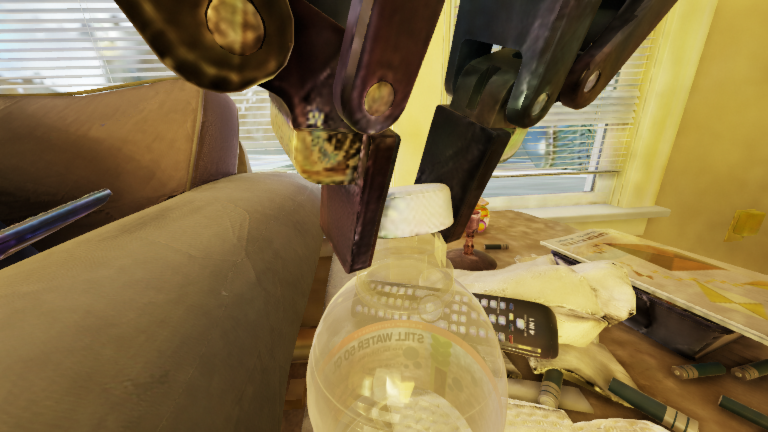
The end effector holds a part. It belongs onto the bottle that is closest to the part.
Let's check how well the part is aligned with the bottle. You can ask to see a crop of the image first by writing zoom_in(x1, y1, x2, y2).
zoom_in(330, 160, 470, 300)
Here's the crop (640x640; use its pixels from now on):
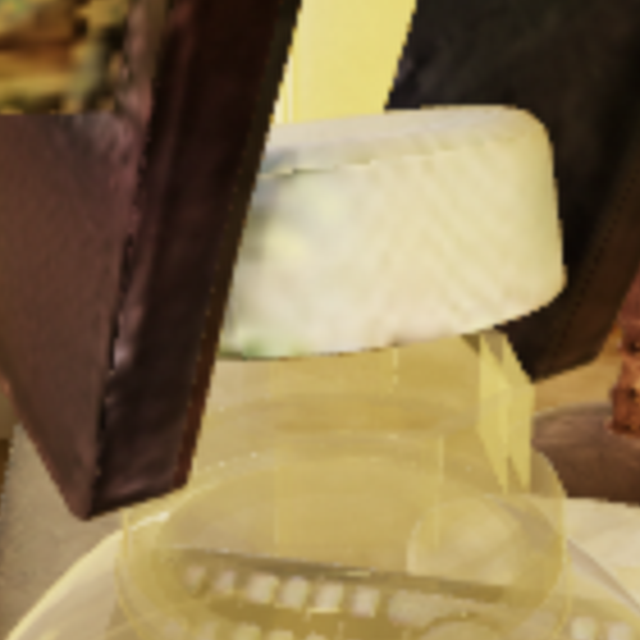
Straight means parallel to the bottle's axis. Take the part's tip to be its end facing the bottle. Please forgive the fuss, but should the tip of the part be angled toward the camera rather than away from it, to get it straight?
No
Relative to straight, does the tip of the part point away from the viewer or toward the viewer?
toward
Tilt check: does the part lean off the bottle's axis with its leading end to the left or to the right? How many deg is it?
Right, 6 deg
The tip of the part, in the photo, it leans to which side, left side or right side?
right
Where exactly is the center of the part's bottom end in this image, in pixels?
(330, 301)
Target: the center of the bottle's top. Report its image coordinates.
(343, 362)
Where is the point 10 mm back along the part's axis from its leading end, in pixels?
(313, 146)
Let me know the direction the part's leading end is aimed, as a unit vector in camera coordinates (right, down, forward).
[0.12, 0.98, 0.16]
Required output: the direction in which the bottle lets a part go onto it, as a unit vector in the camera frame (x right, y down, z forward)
[0.02, 0.95, 0.31]
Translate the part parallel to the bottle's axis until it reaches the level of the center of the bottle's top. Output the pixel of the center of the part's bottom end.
(330, 353)
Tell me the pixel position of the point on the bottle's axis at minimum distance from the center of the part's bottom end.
(343, 309)
